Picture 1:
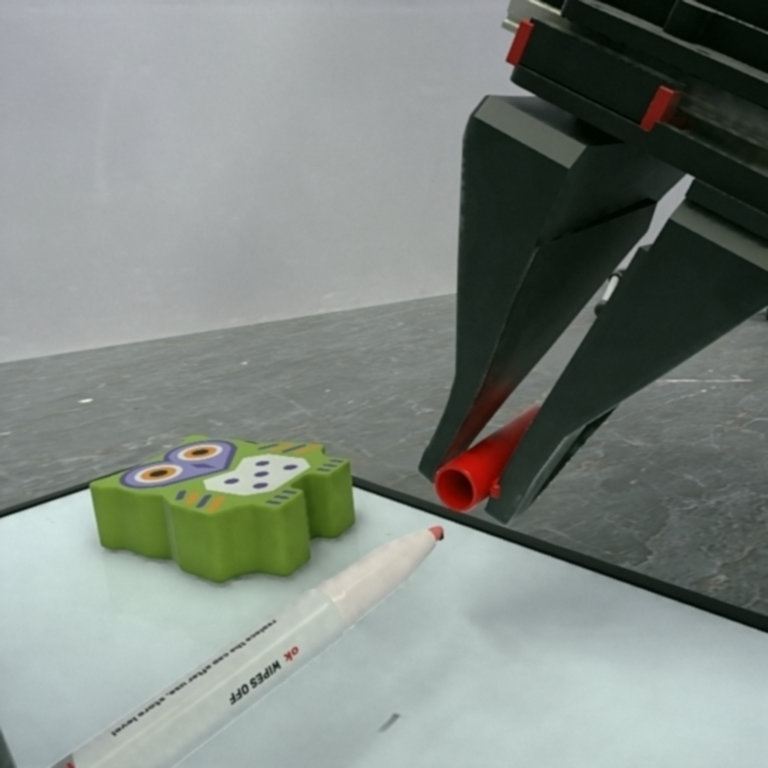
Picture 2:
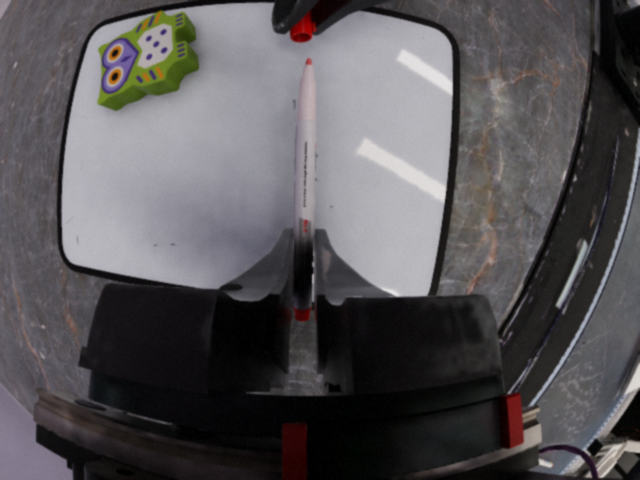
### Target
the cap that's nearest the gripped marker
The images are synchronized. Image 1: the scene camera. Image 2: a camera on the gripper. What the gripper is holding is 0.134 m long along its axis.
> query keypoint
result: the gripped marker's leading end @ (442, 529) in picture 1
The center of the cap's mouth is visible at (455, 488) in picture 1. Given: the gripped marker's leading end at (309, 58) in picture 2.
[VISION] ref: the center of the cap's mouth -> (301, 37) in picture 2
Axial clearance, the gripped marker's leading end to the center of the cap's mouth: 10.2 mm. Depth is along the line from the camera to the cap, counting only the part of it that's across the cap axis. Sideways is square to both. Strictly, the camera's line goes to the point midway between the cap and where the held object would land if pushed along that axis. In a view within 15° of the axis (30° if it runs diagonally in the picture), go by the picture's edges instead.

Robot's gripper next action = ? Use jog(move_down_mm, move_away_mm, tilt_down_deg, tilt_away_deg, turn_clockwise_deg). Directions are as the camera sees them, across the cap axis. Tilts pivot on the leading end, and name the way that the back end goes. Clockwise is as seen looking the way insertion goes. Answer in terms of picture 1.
jog(-4.9, -0.2, 1, -7, 0)
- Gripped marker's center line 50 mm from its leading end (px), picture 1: (246, 671)
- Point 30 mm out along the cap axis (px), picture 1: (367, 550)
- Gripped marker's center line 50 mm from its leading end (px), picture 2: (305, 157)
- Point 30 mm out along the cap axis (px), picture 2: (305, 92)
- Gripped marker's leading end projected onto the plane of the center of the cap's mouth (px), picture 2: (307, 41)
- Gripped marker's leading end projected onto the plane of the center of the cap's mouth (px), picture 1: (468, 508)
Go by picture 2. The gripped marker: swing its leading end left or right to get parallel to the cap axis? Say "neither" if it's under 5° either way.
Left
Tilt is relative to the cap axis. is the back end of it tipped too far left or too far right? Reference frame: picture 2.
left
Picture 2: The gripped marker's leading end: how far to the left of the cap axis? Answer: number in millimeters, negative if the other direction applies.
-3
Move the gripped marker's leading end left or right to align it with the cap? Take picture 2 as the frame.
Left
